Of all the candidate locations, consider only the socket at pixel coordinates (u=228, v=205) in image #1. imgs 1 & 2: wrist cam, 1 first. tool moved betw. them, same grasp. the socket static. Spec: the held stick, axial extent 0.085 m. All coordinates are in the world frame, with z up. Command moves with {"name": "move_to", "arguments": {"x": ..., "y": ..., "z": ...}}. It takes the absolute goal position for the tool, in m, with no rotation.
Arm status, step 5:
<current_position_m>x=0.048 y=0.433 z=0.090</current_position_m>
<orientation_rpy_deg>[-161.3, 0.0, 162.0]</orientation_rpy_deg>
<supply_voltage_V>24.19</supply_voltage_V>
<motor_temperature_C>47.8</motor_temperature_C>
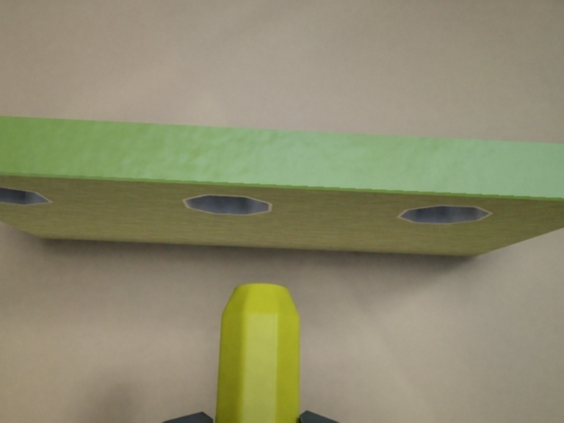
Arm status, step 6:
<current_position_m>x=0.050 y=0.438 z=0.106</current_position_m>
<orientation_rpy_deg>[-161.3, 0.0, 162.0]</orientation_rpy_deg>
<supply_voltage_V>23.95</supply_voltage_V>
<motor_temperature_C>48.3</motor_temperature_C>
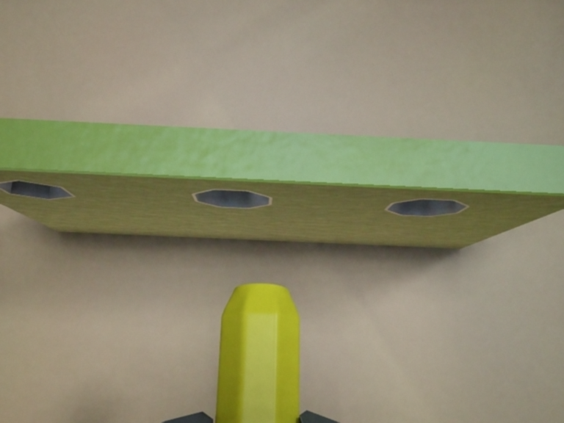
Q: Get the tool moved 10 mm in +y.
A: {"name": "move_to", "arguments": {"x": 0.050, "y": 0.448, "z": 0.106}}
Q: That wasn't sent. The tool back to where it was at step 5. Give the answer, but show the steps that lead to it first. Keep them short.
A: Now at x=0.050 y=0.438 z=0.106
Move by x=-0.002 y=-0.005 z=-0.016
x: 0.050 - 0.002 = 0.048
y: 0.438 - 0.005 = 0.433
z: 0.106 - 0.016 = 0.090
Answer: {"name": "move_to", "arguments": {"x": 0.048, "y": 0.433, "z": 0.090}}
